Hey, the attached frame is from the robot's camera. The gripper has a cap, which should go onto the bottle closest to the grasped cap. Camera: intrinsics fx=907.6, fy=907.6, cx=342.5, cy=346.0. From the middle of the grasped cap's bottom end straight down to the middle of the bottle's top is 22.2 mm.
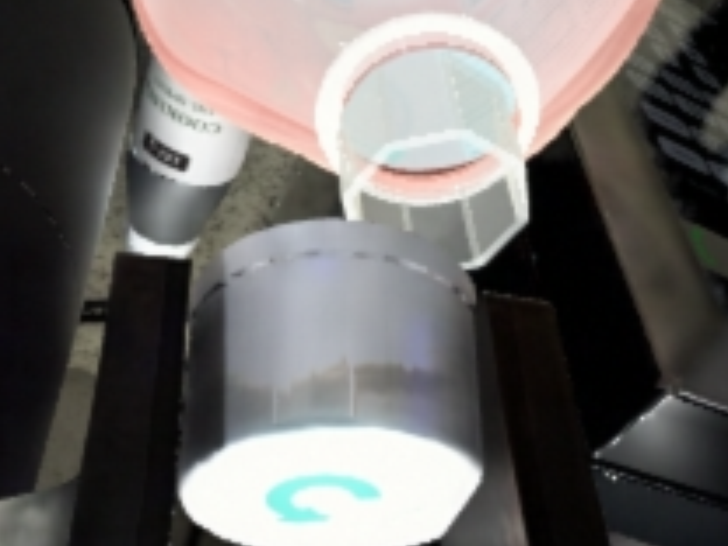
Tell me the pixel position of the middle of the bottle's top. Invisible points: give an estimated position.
[435, 208]
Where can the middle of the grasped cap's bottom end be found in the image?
[334, 310]
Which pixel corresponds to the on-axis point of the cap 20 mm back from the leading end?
[336, 475]
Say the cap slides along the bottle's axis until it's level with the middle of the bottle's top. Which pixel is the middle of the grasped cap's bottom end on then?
[327, 184]
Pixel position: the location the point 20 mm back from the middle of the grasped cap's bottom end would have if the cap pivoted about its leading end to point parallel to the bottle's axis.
[343, 461]
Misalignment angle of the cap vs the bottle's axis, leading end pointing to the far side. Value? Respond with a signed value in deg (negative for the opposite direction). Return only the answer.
-7.3
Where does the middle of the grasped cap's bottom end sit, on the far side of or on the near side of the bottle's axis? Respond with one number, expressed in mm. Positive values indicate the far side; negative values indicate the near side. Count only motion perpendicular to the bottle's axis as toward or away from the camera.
-6.3
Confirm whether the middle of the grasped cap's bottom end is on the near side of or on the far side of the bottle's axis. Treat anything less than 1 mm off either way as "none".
near side
